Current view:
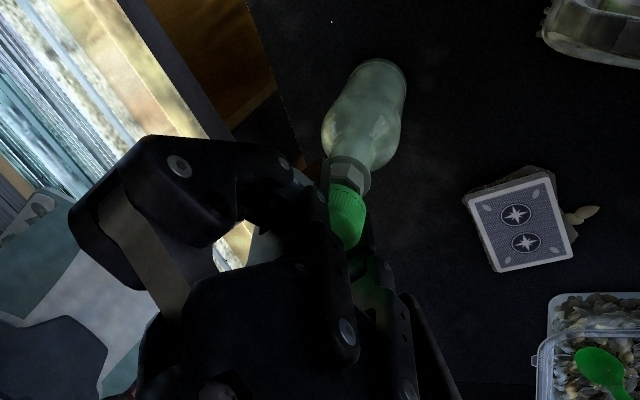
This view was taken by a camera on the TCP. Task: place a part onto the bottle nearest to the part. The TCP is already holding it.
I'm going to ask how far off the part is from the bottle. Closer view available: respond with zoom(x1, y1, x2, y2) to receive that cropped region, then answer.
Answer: zoom(290, 150, 390, 250)
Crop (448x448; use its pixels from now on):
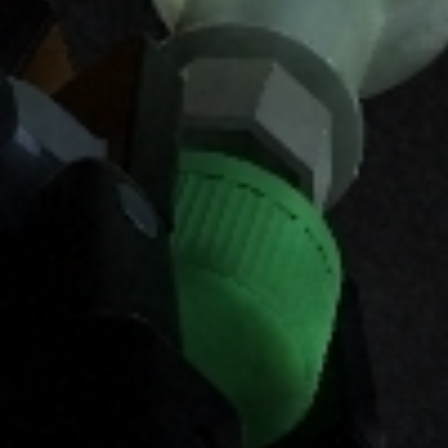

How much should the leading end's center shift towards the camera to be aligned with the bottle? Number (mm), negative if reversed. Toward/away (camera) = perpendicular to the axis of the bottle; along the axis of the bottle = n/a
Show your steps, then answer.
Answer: Leading end at (207, 260), bottle at (217, 200)
Gap along the axis ≈ 9.9 mm
Pushed straight on, it lands at (226, 205)
Its miss has a component of 1.6 px farther from the camera
Scale that way ≈ 8.16 px/mm
Offset = 1.6 / 8.16 = 0.2 mm
Answer: +0.2

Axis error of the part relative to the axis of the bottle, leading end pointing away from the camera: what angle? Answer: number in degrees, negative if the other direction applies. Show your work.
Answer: Leading end at (207, 260)
10 mm back along its center line: (183, 327)
If it were straight, that would be at (186, 321)
The difference has a component of 7.2 px farther from the camera
At about 8.51 px/mm, that's 7.2 / 8.51 = 0.8 mm
Its tail end leans asin(0.8 / 10) = 5° that way, so its leading end points closer to the camera
Answer: -5

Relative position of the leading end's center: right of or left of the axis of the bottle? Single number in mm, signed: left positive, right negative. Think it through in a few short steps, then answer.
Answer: Leading end at (207, 260), bottle at (217, 200)
Gap along the axis ≈ 9.9 mm
Pushed straight on, it lands at (226, 205)
Its miss has a component of 10.0 px right
Scale that way ≈ 9.88 px/mm
Offset = 10.0 / 9.88 = 1.0 mm
Answer: -1.0

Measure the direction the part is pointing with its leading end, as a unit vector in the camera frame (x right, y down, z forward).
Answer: [0.25, -0.60, 0.76]
